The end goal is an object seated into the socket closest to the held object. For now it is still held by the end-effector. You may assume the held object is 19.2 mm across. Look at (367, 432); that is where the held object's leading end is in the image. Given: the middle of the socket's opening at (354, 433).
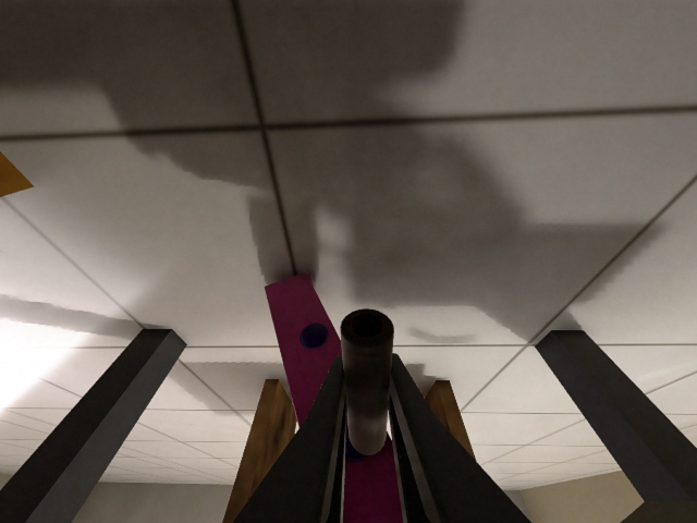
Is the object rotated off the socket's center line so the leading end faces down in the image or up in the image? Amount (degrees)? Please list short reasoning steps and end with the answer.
Leading end at (367, 432)
50 mm back along its center line: (366, 370)
If it were straight, that would be at (368, 397)
The difference has a component of 28.1 px up in the image
At about 2.77 px/mm, that's 28.1 / 2.77 = 10.1 mm
Its tail end leans asin(10.1 / 50) = 12° that way, so its leading end points down in the image
So: down, 12 deg
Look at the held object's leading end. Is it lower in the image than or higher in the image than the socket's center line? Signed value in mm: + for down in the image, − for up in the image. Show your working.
Leading end at (367, 432), socket at (354, 433)
Gap along the axis ≈ 8.1 mm
Pushed straight in, it lands at (367, 436)
Its miss has a component of 2.7 px down in the image
Scale that way ≈ 2.33 px/mm
Offset = 2.7 / 2.33 = 1.2 mm
So: 1.2
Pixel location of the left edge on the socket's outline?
(336, 434)
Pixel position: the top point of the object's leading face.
(366, 412)
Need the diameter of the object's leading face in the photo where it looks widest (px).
44 px
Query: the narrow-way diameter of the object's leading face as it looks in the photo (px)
37 px
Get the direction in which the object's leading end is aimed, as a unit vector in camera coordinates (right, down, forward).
[0.04, 0.89, 0.46]
